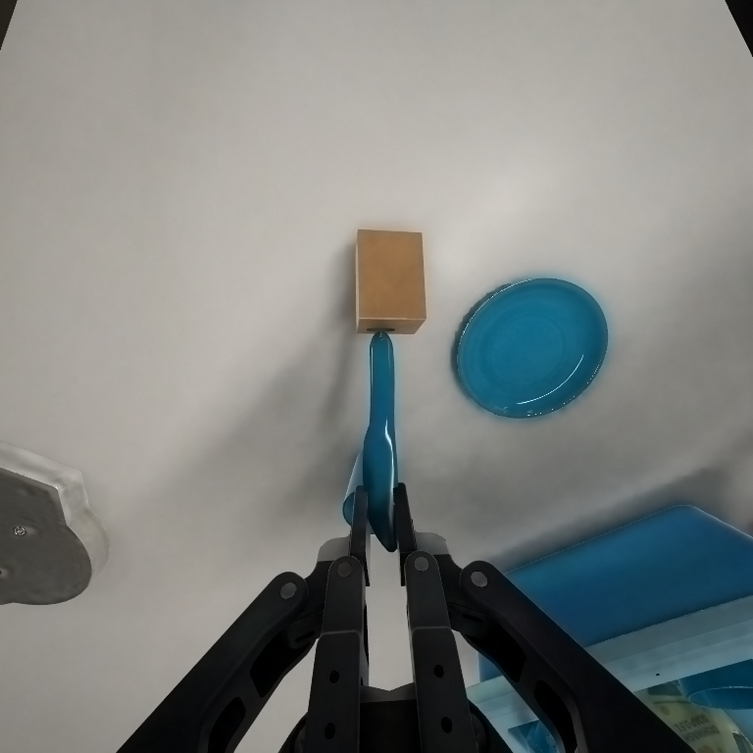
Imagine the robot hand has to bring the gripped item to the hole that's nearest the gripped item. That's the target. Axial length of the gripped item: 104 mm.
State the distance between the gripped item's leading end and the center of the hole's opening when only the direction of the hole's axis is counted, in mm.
0.8 mm

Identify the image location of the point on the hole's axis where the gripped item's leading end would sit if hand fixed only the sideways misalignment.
(380, 331)

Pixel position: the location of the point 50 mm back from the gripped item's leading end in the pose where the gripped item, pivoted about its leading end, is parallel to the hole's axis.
(383, 433)

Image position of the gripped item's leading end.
(381, 331)

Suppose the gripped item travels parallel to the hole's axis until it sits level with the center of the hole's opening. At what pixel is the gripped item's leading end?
(381, 330)

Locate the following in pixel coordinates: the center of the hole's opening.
(380, 329)

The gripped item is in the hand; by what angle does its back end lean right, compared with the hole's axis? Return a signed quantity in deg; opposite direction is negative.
-0.7

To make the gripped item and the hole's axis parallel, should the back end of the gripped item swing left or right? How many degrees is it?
Right, 0.7 deg

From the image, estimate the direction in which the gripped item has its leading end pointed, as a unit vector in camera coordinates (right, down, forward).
[-0.01, -1.00, 0.10]

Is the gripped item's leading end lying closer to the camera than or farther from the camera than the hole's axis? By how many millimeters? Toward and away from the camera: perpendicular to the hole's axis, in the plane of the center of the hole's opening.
Farther, 0.7 mm

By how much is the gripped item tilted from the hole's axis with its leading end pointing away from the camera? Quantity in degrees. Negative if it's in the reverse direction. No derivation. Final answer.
-3.6

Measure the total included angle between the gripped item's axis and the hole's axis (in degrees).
3.7 deg
